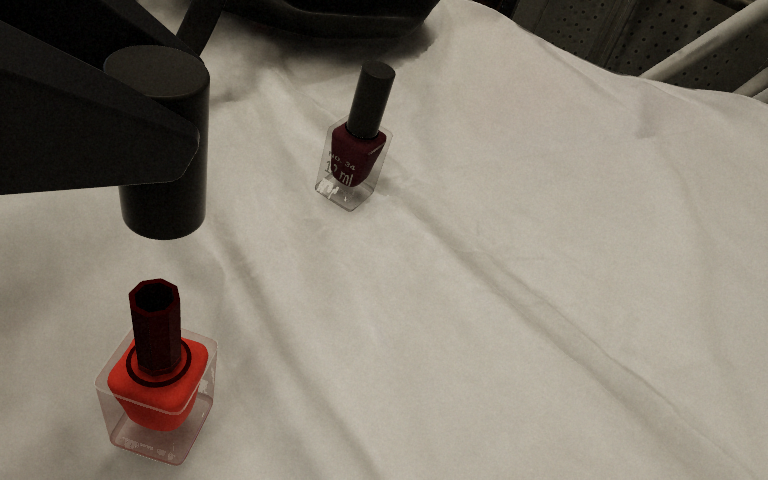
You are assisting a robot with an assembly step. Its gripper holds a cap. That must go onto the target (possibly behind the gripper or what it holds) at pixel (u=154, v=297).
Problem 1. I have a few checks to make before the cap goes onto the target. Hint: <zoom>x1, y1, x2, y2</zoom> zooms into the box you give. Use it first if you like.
<zoom>20, 40, 450, 470</zoom>
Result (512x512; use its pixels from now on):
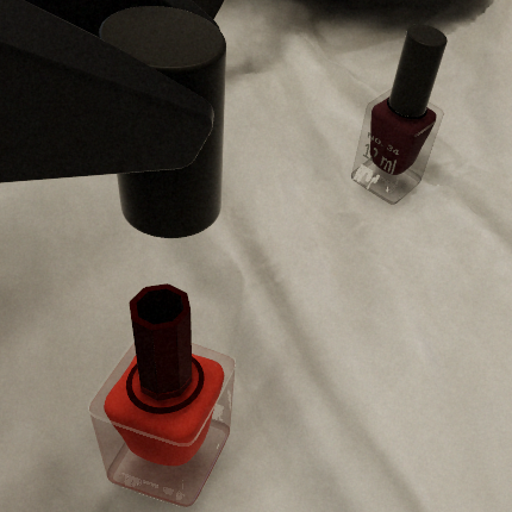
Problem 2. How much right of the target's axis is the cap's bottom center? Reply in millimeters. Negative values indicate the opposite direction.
3
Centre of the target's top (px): [160, 306]
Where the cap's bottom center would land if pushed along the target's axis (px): [177, 311]
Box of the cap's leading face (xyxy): [121, 173, 221, 239]
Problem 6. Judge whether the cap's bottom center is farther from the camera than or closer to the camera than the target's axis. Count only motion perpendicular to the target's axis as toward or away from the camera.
Closer
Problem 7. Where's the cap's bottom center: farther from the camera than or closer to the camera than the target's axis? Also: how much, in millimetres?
Closer, 2 mm
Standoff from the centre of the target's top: 33 mm
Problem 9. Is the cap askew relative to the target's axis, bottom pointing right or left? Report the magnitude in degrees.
0°
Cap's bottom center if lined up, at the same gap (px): [151, 197]
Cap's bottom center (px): [172, 205]
